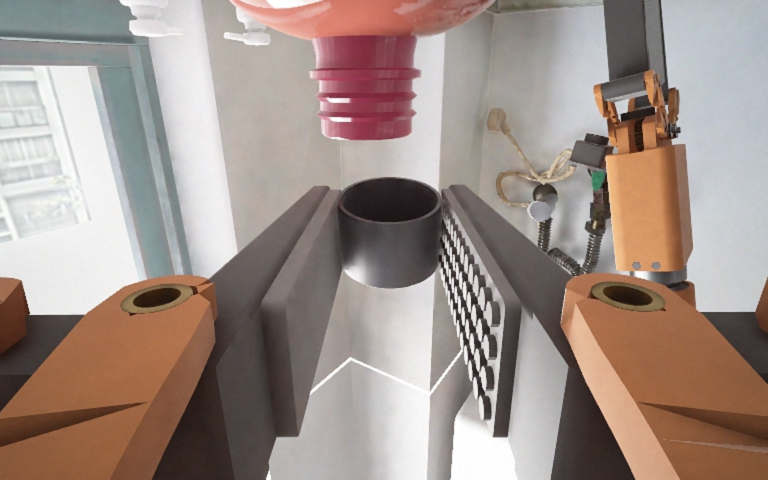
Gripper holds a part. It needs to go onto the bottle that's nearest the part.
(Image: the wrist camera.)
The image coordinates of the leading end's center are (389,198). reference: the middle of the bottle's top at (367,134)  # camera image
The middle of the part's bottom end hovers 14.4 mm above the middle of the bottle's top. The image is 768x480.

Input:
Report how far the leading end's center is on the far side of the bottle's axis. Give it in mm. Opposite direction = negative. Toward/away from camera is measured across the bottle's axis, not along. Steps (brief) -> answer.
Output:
Leading end at (389,198), bottle at (367,134)
Gap along the axis ≈ 14.4 mm
Pushed straight on, it lands at (389,137)
Its miss has a component of 3.9 px to the near side
Scale that way ≈ 0.56 px/mm
Offset = 3.9 / 0.56 = 7.0 mm
=> -7.0

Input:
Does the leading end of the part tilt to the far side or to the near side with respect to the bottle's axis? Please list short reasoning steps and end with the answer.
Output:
Leading end at (389,198)
10 mm back along its center line: (389,233)
If it were straight, that would be at (389,236)
The difference has a component of 2.6 px to the far side
At about 1.39 px/mm, that's 2.6 / 1.39 = 1.9 mm
Its back end leans asin(1.9 / 10) = 11° that way, so its leading end points to the near side
=> near side

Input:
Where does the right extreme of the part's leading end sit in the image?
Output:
(443,197)
